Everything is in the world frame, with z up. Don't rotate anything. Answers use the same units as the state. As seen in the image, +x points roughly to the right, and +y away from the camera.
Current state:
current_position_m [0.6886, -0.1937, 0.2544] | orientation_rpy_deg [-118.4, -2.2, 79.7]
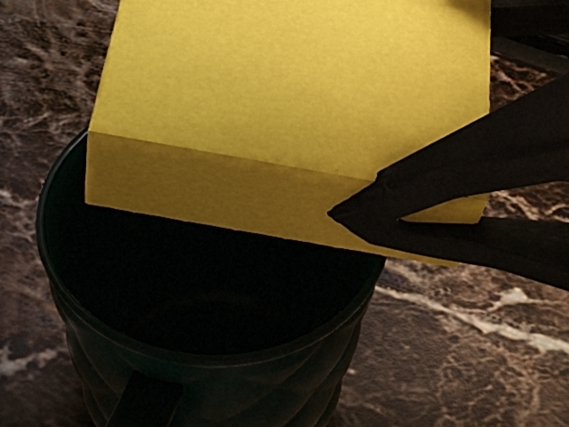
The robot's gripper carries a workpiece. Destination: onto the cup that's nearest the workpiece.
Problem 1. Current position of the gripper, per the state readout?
[0.6886, -0.1937, 0.2544]

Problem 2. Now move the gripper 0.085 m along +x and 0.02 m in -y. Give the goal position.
[0.7736, -0.2137, 0.2544]

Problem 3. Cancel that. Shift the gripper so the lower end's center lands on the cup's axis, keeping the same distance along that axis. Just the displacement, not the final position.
[-0.0183, -0.0083, 0.0000]
